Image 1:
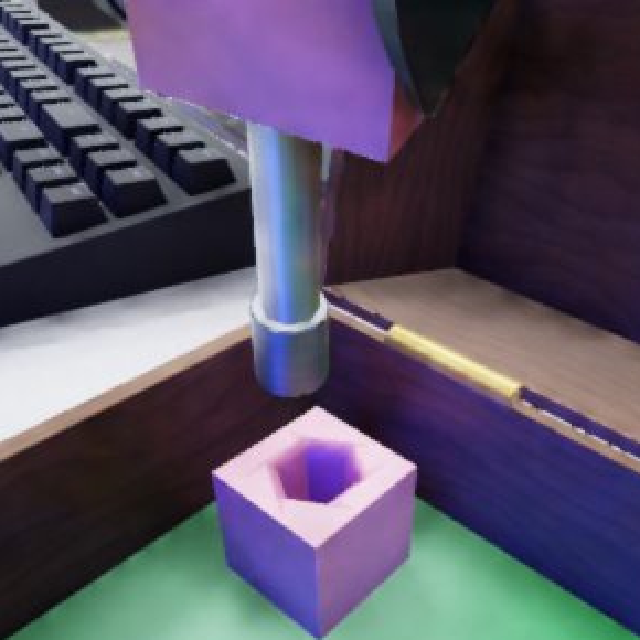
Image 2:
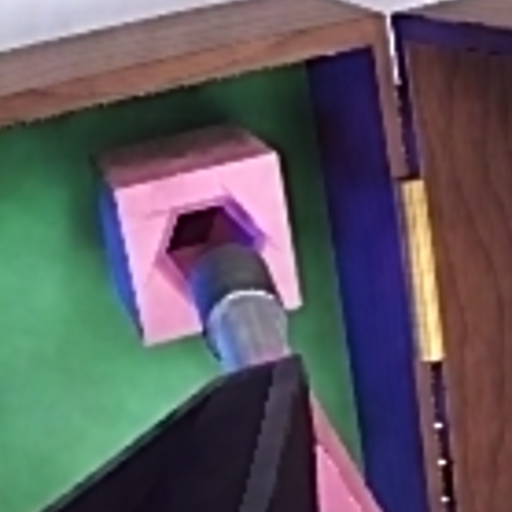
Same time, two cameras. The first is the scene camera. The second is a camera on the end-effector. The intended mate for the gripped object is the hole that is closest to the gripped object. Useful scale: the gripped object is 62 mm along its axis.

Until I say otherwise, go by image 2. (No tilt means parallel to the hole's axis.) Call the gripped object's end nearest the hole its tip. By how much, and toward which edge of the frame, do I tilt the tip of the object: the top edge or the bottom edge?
10° toward the bottom edge

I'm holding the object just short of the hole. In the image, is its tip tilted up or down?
Up

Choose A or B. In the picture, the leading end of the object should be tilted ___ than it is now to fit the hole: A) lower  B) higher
A

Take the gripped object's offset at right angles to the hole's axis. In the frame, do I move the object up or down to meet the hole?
down

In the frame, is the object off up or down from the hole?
up

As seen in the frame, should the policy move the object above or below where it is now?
Below

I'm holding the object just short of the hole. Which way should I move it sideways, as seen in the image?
Right.

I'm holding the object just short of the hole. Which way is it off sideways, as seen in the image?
Left.

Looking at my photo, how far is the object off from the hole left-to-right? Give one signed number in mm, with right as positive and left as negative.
-2 mm

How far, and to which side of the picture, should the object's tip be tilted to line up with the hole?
5° to the left
